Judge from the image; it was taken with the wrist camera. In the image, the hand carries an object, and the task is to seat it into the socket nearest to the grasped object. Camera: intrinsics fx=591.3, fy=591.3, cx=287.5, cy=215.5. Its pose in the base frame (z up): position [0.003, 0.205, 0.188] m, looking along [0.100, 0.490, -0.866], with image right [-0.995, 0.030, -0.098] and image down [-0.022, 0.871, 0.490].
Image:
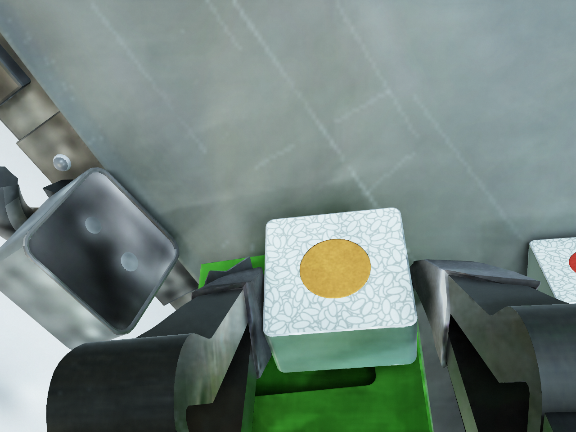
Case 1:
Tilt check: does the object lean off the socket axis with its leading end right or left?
Left
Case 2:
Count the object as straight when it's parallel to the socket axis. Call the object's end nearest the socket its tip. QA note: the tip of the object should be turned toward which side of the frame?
Right
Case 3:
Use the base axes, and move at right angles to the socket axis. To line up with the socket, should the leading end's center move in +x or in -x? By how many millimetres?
+x, 11.4 mm
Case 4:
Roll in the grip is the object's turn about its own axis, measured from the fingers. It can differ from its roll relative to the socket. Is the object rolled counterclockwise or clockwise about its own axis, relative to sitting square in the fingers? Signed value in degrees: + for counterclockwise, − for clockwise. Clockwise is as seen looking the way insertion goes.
0
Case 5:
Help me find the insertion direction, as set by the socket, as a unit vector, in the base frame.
[-0.18, 0.91, -0.38]
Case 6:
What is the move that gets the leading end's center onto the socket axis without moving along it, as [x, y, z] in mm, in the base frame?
[11.4, 3.3, 2.5]
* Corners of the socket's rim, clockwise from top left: [245, 282], [365, 266], [376, 384], [238, 397]
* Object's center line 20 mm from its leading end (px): [335, 269]
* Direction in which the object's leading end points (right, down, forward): [0.15, 0.63, 0.76]
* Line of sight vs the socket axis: 30°
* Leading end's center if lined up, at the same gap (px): [301, 322]
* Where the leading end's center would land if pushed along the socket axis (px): [344, 316]
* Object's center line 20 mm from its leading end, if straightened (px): [328, 271]
